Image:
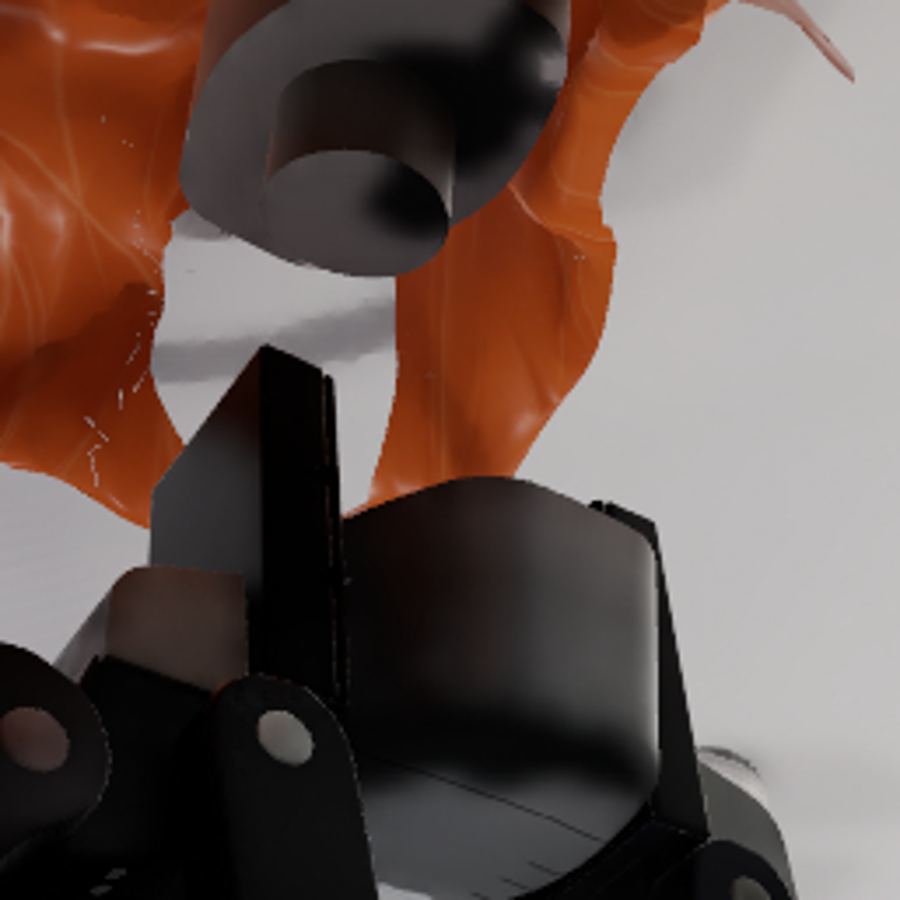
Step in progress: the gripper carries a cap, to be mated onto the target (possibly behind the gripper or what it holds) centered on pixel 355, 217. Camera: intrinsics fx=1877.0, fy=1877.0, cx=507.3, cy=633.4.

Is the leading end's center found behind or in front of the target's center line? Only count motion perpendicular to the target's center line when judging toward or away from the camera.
behind
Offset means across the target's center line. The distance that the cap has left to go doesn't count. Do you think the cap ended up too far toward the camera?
No
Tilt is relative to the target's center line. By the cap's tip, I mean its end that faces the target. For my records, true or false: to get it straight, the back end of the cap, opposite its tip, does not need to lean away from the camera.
False
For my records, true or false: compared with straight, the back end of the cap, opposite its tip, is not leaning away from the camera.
True
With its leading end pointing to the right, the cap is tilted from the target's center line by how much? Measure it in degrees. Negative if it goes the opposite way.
-1
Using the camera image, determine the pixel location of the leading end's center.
[426, 617]
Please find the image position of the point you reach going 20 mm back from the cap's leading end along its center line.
[414, 823]
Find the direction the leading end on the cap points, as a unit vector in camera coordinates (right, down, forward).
[0.03, -0.86, 0.52]
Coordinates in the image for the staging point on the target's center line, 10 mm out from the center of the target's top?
[346, 299]
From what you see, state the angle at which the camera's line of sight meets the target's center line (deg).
49°
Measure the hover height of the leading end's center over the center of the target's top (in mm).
39 mm
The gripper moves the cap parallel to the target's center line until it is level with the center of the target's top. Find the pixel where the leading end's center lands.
[453, 270]
